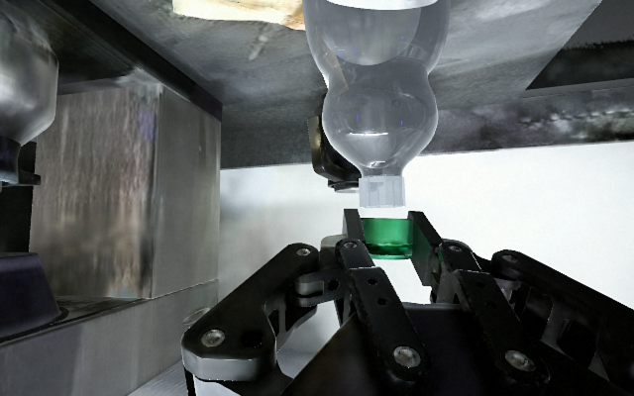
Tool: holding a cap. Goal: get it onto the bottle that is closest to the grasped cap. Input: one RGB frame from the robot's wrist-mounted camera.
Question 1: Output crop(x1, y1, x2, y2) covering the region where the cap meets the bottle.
crop(330, 180, 430, 280)
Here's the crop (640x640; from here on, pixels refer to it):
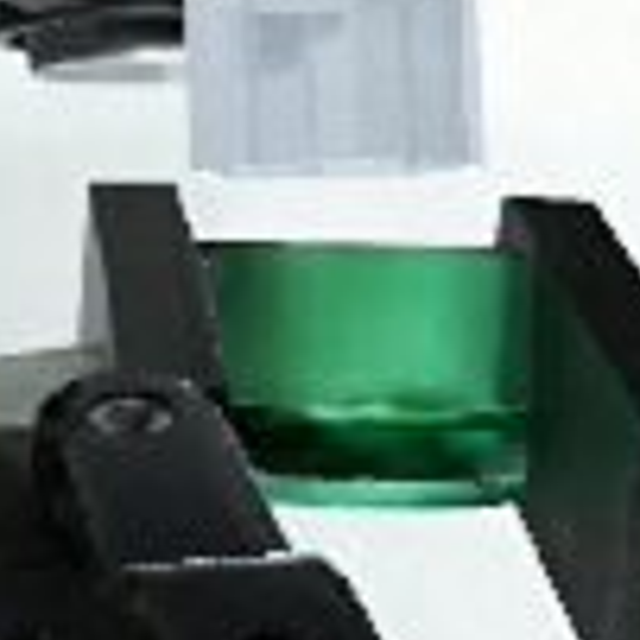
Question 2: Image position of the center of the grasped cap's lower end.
(340, 244)
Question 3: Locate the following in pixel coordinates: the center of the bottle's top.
(336, 172)
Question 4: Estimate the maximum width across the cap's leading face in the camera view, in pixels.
380
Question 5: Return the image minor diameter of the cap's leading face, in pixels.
8
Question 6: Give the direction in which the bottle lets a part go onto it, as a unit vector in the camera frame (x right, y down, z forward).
[-0.01, -1.00, 0.10]
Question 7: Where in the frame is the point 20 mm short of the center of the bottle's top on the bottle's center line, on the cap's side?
(344, 406)
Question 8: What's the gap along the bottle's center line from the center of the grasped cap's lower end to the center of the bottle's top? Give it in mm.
6.5 mm
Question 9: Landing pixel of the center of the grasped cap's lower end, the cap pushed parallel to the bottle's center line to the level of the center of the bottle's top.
(337, 165)
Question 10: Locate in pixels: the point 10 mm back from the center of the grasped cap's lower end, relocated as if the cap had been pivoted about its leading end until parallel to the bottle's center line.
(343, 367)
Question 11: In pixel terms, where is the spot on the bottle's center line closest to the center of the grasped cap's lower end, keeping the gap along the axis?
(339, 247)
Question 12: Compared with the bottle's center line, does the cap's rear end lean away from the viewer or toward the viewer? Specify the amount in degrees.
0°
